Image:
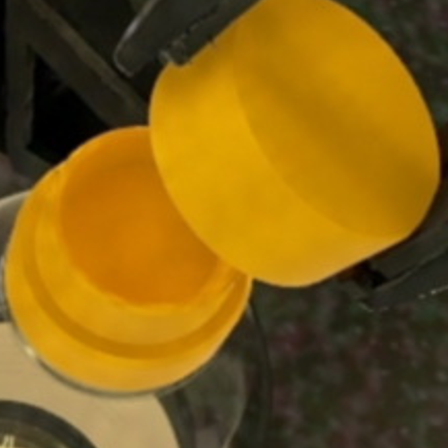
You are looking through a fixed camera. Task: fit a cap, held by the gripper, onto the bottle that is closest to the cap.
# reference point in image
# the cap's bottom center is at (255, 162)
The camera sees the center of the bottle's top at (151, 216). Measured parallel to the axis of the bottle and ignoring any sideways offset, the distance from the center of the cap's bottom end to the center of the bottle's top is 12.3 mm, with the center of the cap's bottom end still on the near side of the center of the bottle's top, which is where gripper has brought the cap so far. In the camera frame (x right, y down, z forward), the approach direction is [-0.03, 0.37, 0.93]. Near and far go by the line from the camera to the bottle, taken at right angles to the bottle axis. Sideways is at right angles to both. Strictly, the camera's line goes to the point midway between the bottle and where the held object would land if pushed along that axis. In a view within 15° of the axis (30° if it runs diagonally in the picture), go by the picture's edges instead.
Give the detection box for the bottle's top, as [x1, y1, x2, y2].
[47, 124, 253, 314]
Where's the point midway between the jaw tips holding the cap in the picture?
(255, 163)
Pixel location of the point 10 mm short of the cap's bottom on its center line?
(322, 120)
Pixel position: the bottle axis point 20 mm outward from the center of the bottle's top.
(190, 134)
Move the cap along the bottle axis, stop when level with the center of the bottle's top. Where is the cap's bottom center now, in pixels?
(225, 210)
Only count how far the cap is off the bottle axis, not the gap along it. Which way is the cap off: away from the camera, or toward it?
away
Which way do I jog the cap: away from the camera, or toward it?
toward
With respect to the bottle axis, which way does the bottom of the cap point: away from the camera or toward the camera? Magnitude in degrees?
15° toward
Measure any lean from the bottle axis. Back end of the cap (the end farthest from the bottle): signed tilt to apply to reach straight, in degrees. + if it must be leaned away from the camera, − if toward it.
-15°
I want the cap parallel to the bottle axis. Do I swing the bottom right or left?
right
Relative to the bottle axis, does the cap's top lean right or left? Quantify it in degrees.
21° right
